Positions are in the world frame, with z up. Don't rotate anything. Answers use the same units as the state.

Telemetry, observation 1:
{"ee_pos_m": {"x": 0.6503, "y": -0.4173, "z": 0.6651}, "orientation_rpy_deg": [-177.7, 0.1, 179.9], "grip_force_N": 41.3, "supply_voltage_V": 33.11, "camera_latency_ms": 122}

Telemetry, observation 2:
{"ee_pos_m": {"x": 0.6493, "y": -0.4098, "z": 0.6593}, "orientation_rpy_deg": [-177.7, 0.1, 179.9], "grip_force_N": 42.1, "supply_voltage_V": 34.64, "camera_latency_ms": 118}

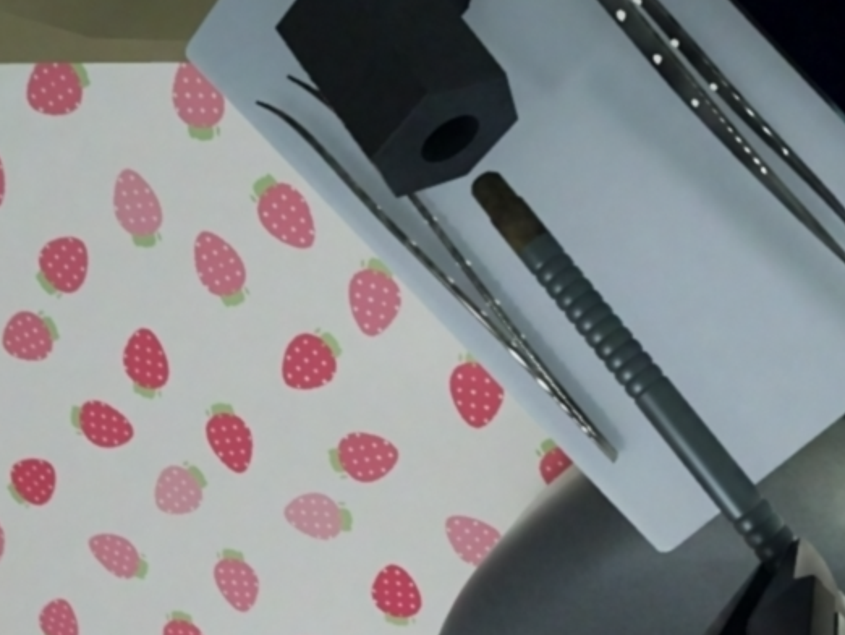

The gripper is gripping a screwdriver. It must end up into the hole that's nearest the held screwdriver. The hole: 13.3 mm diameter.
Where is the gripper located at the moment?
{"x": 0.6493, "y": -0.4098, "z": 0.6593}
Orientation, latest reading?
[-177.7, 0.1, 179.9]
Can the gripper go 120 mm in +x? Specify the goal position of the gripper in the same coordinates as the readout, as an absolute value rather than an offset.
{"x": 0.7693, "y": -0.4098, "z": 0.6593}
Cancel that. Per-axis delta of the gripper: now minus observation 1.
{"x": -0.0010, "y": 0.0075, "z": -0.0058}
